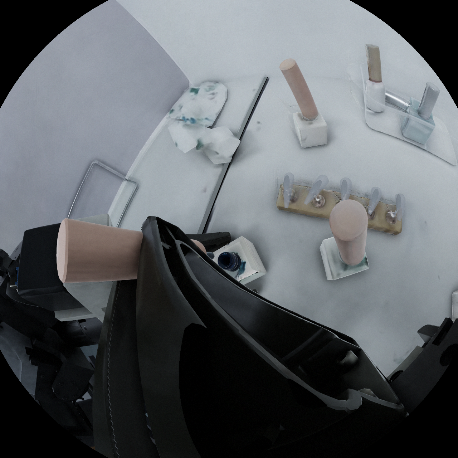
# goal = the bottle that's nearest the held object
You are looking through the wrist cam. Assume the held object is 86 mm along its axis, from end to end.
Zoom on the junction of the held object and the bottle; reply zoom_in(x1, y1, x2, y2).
zoom_in(190, 220, 290, 320)
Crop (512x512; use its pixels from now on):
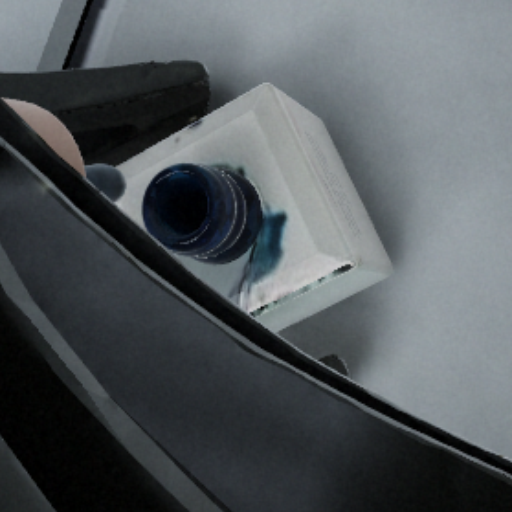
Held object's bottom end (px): [112, 185]
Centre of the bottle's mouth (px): [178, 206]
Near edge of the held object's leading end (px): [129, 189]
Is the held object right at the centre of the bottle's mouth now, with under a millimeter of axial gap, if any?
No
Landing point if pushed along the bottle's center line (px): [160, 198]
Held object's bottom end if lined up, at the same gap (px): [131, 193]
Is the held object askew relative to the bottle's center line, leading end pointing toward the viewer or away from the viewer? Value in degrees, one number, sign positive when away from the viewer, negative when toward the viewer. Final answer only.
+9
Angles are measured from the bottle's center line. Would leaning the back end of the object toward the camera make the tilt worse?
Yes
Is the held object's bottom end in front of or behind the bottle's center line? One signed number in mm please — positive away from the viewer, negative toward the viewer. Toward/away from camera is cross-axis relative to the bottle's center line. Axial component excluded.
+2.8
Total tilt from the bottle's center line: 11 deg
